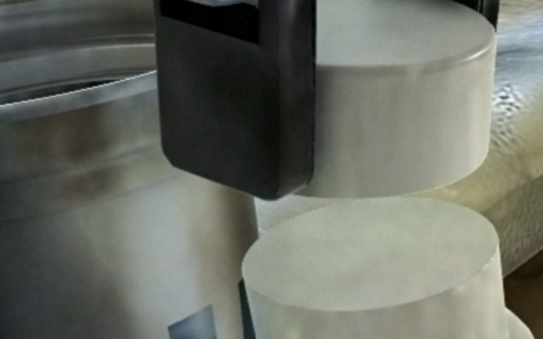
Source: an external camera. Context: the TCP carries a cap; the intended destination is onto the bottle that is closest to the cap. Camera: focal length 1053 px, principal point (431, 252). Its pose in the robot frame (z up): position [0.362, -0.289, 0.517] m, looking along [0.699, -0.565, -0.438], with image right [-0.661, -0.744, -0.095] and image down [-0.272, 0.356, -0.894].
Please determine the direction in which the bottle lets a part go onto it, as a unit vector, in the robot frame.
[0.00, 0.00, -1.00]
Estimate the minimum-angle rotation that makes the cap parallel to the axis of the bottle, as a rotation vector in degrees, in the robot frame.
[-5, 7, 0]
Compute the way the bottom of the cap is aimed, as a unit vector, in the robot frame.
[0.13, 0.09, -0.99]
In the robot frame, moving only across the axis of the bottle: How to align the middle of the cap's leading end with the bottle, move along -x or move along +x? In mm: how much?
-x, 2.1 mm
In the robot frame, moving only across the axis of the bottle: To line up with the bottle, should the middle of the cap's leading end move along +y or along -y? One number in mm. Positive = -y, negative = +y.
1.6
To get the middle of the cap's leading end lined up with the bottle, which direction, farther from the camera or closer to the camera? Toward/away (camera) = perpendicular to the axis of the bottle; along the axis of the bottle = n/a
closer
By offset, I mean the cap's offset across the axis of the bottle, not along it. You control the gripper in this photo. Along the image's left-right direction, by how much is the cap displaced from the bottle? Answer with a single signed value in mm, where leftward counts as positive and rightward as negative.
+2.5 mm
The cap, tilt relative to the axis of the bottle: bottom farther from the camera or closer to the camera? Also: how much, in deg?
farther, 3°
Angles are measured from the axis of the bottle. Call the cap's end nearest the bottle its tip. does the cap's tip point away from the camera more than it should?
yes
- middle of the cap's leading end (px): (338, 137)
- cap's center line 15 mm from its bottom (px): (340, 42)
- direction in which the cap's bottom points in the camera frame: [-0.06, 0.88, 0.47]
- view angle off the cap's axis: 68°
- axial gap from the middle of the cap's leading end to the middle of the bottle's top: 18.8 mm
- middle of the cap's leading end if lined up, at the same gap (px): (354, 137)
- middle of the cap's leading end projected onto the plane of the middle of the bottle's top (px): (354, 247)
